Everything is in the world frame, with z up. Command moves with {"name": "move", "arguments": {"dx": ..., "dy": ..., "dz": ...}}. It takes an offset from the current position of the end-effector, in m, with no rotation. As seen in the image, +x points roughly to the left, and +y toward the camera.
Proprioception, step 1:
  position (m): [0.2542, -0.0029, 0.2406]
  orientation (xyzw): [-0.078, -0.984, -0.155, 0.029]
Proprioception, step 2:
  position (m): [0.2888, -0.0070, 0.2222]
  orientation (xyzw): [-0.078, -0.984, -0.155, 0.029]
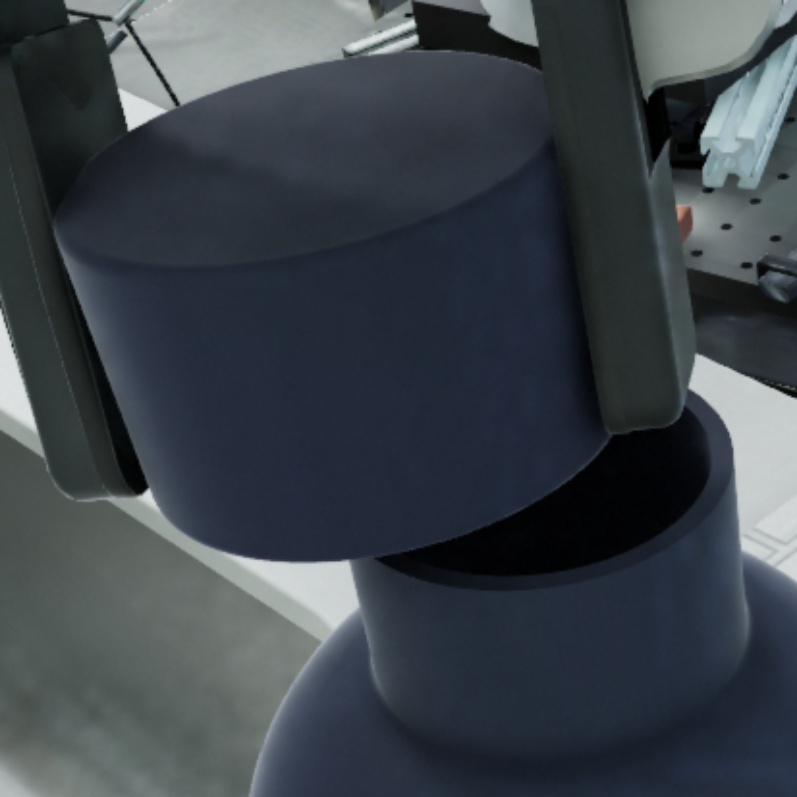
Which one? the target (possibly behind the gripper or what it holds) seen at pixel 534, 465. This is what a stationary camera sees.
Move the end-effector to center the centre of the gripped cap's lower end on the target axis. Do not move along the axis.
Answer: {"name": "move", "arguments": {"dx": -0.0119, "dy": -0.0015, "dz": 0.0000}}
